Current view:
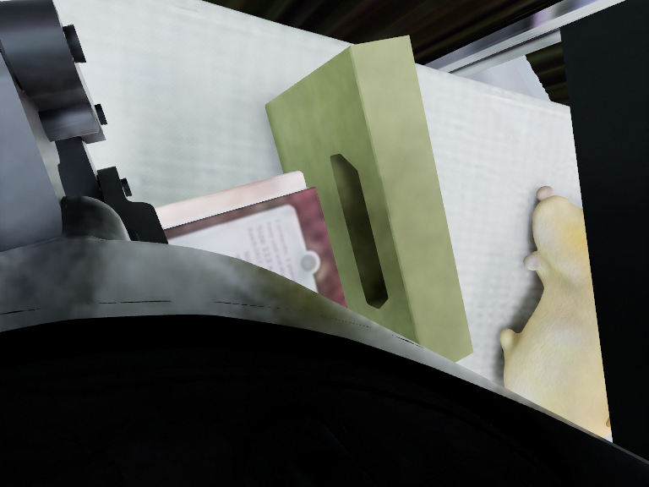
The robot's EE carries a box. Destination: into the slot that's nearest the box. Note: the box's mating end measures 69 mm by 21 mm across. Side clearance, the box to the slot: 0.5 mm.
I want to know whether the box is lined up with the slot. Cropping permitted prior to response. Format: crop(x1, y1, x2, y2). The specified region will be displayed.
crop(190, 60, 510, 380)
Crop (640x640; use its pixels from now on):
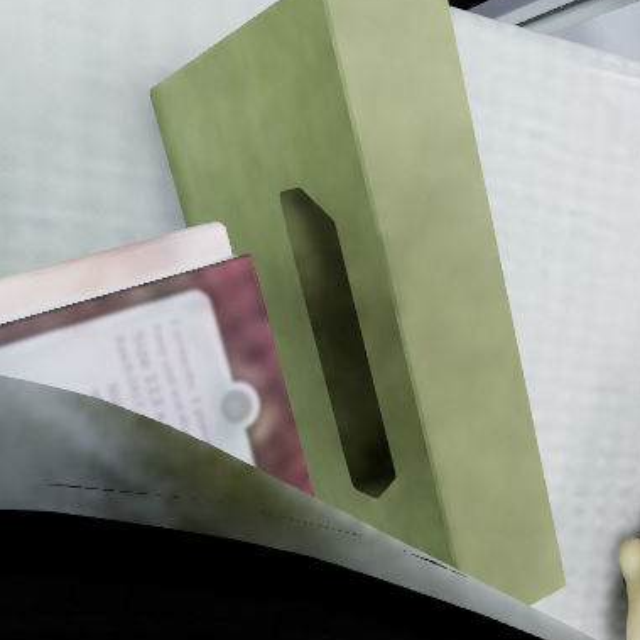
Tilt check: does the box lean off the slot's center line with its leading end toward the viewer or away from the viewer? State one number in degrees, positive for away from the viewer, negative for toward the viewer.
+1
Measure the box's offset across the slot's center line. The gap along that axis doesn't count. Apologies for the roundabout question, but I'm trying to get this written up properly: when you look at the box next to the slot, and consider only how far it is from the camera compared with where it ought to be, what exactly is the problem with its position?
It's too far from the camera
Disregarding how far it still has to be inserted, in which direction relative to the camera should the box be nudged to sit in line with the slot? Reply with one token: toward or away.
toward
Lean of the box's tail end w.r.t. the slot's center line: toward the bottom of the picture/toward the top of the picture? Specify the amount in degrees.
0 degrees
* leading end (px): [266, 380]
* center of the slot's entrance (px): [340, 349]
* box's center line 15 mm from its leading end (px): [201, 404]
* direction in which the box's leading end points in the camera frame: [0.87, -0.31, 0.38]
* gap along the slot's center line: 17.1 mm
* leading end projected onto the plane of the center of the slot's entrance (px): [334, 355]
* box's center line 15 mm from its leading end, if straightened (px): [201, 404]
